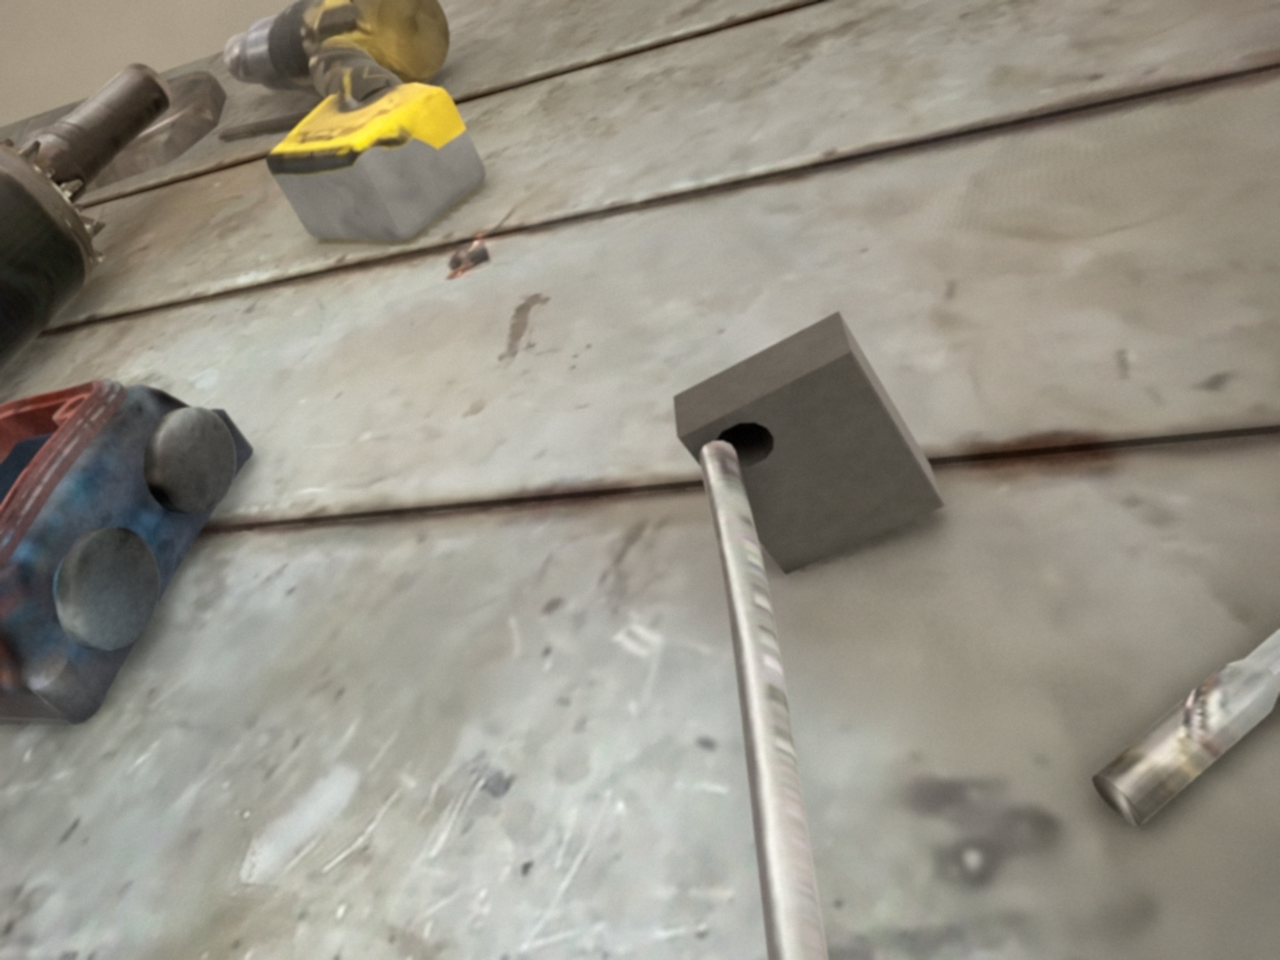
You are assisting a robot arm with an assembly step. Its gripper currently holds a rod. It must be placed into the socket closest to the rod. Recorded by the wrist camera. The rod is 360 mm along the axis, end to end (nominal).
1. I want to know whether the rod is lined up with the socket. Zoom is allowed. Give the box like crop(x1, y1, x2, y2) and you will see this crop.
crop(630, 350, 800, 520)
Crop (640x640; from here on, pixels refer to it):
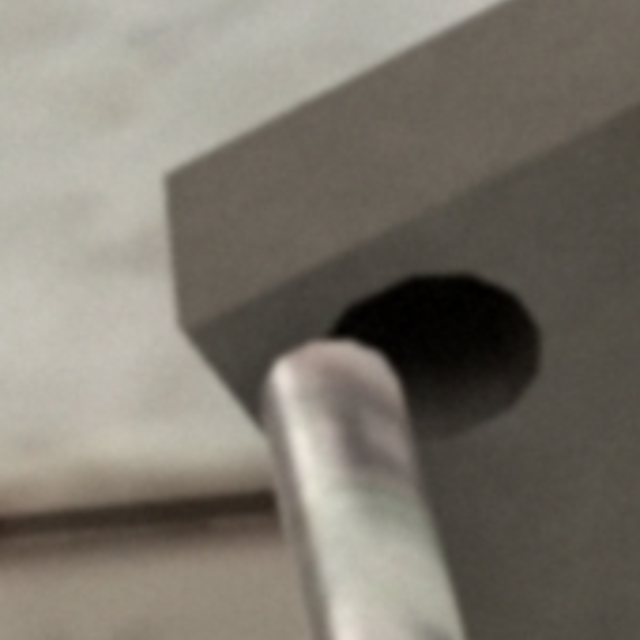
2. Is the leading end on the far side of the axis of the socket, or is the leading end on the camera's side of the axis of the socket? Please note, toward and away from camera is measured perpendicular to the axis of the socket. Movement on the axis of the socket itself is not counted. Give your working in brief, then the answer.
Leading end at [329, 396], socket at [430, 358]
Gap along the axis ≈ 5.3 mm
Pushed straight in, it lands at [322, 347]
Its miss has a component of 27.7 px towards the camera
Scale that way ≈ 11.25 px/mm
Offset = 27.7 / 11.25 = 2.5 mm
Final answer: Camera's side
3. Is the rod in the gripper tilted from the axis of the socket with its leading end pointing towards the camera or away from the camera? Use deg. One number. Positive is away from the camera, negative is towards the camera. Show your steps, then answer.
If it were straight, the rod would be seen about 40° from end-on
It's seen about 36° from end-on
Its tail end leans 40 - 36 = 4° towards the camera, so its leading end points away from the camera
Final answer: 4
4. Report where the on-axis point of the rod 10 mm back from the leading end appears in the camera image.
[340, 487]
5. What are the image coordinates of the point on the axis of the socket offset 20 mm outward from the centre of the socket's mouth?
[462, 555]
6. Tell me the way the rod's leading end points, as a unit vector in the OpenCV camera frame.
[-0.01, -0.61, 0.79]
